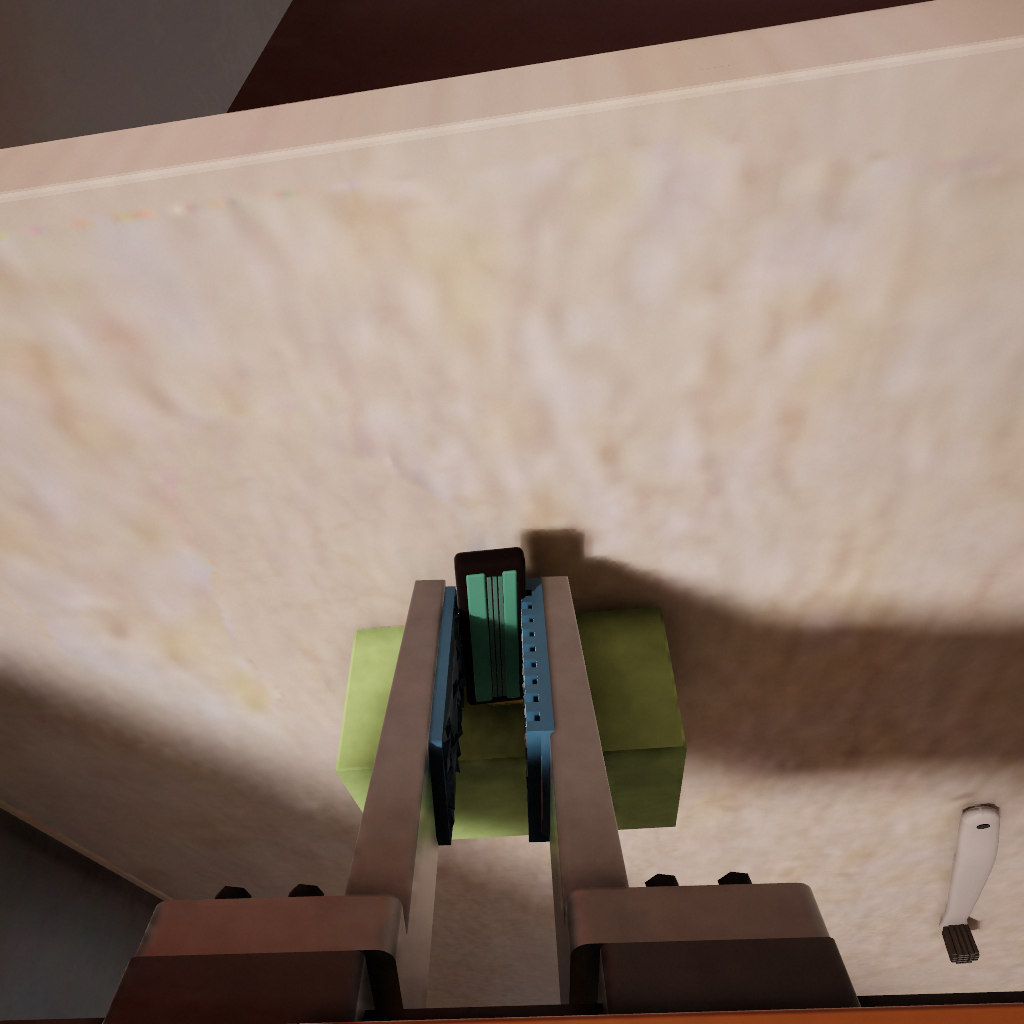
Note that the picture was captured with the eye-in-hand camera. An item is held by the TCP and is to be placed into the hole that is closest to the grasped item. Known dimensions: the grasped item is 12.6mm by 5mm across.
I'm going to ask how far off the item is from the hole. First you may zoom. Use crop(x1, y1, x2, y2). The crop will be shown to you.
crop(340, 590, 630, 880)
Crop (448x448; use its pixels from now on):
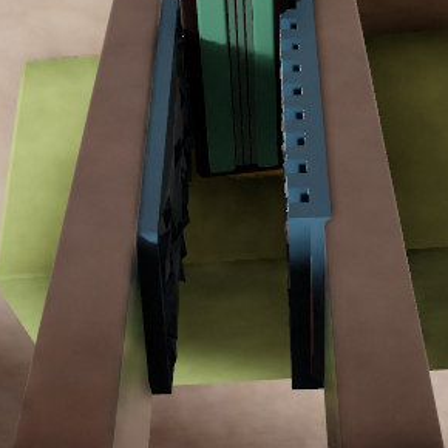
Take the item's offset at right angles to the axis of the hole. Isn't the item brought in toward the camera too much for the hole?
Yes
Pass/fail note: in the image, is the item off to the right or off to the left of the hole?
Off to the left
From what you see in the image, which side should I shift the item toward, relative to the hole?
The right
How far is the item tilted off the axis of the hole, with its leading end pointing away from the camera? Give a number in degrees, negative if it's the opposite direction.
-7
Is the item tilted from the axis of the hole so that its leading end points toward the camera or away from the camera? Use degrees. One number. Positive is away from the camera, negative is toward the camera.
-7
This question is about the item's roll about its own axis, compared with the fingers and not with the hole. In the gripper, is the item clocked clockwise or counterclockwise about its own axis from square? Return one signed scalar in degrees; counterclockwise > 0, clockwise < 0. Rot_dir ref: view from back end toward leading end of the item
6
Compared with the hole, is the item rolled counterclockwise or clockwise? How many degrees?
7 degrees counterclockwise
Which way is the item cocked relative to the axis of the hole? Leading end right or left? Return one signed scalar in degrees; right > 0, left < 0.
-6
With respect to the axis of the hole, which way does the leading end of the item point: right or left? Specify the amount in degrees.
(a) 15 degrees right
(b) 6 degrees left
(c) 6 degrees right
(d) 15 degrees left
b
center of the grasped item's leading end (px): (241, 163)
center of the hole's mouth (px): (271, 154)
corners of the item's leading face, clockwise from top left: (194, 154), (285, 144), (290, 171), (196, 182)
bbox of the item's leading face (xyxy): [194, 144, 290, 182]
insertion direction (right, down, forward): [0.11, 0.66, 0.74]
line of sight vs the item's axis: 37 degrees
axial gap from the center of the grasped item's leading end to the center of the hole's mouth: 3.4 mm
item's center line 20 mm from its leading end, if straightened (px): (222, 84)
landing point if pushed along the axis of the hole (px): (244, 175)
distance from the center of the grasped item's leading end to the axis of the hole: 4.8 mm
